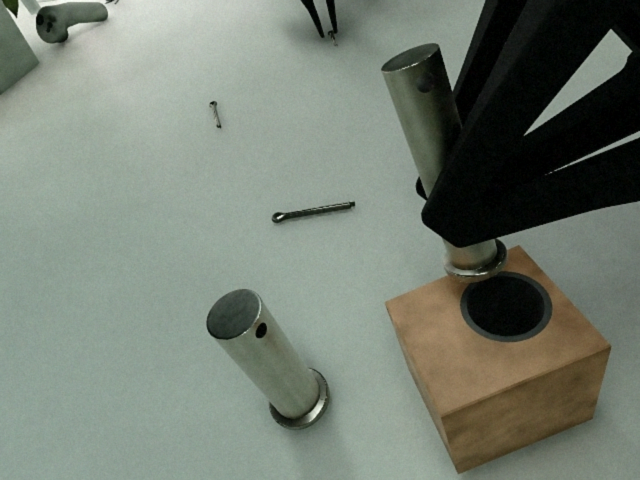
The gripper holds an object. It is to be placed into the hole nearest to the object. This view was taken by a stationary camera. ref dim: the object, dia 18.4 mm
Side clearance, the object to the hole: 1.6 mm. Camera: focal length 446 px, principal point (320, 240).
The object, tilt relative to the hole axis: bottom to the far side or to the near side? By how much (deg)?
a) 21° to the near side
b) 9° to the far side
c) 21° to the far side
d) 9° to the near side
d
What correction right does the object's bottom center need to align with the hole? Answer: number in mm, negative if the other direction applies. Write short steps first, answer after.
Bottom at (475, 261), hole at (504, 304)
Gap along the axis ≈ 12.6 mm
Pushed straight in, it lands at (478, 287)
Its miss has a component of 24.9 px left
Scale that way ≈ 3.47 px/mm
Offset = 24.9 / 3.47 = 7.2 mm
So: 7.2
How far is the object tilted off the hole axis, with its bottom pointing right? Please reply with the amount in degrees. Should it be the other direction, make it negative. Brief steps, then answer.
Bottom at (475, 261)
50 mm back along its center line: (425, 108)
If it were straight, that would be at (459, 116)
The difference has a component of 34.7 px left
At about 4.54 px/mm, that's 34.7 / 4.54 = 7.6 mm
Its back end leans asin(7.6 / 50) = 9° that way, so its bottom points right
So: 9
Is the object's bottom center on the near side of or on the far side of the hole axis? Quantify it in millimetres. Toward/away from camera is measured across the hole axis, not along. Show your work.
Bottom at (475, 261), hole at (504, 304)
Gap along the axis ≈ 12.6 mm
Pushed straight in, it lands at (478, 287)
Its miss has a component of 18.3 px to the far side
Scale that way ≈ 2.67 px/mm
Offset = 18.3 / 2.67 = 6.9 mm
So: 6.9 mm to the far side
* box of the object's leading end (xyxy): [444, 241, 508, 283]
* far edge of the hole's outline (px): (501, 276)
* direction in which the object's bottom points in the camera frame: [0.41, 0.76, 0.51]
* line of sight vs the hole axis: 35°
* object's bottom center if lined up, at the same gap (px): (503, 278)
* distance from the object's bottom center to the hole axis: 9.9 mm
